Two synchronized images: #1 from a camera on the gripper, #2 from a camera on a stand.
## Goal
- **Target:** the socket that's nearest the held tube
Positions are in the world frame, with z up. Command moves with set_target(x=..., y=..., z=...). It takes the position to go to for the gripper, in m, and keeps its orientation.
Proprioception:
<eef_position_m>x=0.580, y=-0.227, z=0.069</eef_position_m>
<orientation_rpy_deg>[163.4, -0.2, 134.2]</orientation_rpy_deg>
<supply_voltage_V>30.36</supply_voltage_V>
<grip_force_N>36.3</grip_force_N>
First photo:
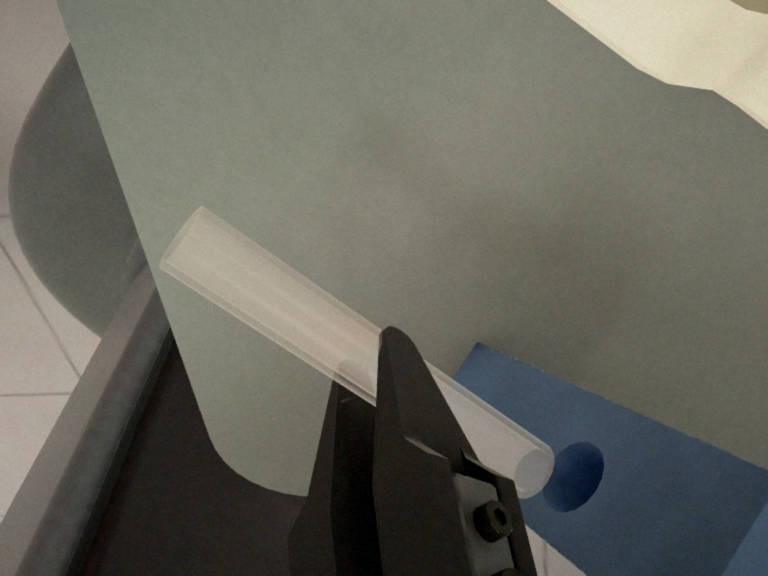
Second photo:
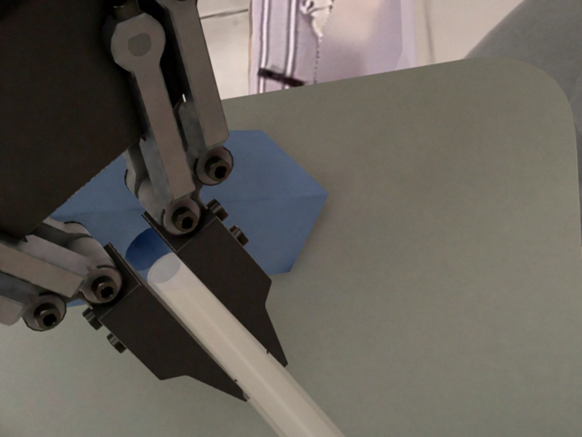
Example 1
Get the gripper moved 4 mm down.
set_target(x=0.580, y=-0.227, z=0.065)
